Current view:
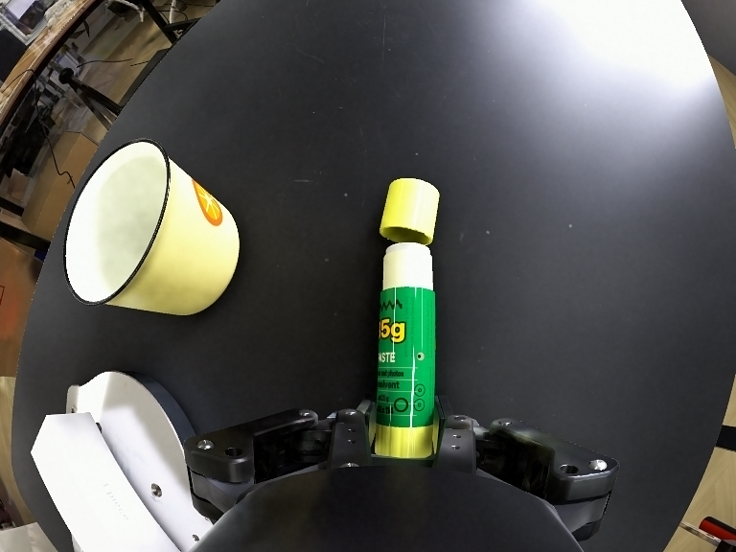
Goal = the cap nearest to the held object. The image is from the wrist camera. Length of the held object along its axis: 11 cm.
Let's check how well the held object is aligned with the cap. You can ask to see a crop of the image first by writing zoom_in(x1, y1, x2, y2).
zoom_in(260, 200, 510, 450)
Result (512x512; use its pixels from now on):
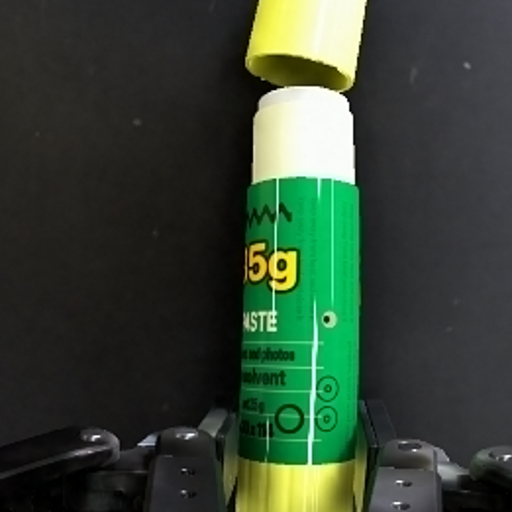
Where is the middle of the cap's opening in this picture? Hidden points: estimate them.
(298, 74)
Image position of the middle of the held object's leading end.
(303, 102)
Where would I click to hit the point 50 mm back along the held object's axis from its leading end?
(301, 285)
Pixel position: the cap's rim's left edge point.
(249, 65)
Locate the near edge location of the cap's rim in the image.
(301, 57)
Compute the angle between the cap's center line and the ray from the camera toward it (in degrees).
71 degrees
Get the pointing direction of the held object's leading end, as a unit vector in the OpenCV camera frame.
[0.04, -0.95, 0.30]
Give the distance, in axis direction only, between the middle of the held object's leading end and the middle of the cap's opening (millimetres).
7 mm
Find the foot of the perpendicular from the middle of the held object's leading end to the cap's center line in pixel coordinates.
(294, 97)
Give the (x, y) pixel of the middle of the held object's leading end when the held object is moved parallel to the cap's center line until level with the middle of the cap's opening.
(307, 80)
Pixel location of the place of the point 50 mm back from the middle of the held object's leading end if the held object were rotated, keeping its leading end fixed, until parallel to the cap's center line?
(266, 282)
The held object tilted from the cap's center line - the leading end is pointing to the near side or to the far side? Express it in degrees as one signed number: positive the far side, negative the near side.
6
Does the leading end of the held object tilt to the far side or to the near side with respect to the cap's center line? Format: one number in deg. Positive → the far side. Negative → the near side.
6
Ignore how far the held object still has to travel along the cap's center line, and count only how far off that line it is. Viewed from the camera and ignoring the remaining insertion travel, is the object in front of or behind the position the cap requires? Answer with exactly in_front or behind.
behind
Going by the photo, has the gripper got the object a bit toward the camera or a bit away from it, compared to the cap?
A bit away from the camera, 3 mm.
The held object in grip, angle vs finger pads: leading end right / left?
left
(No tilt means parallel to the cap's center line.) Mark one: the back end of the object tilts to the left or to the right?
right
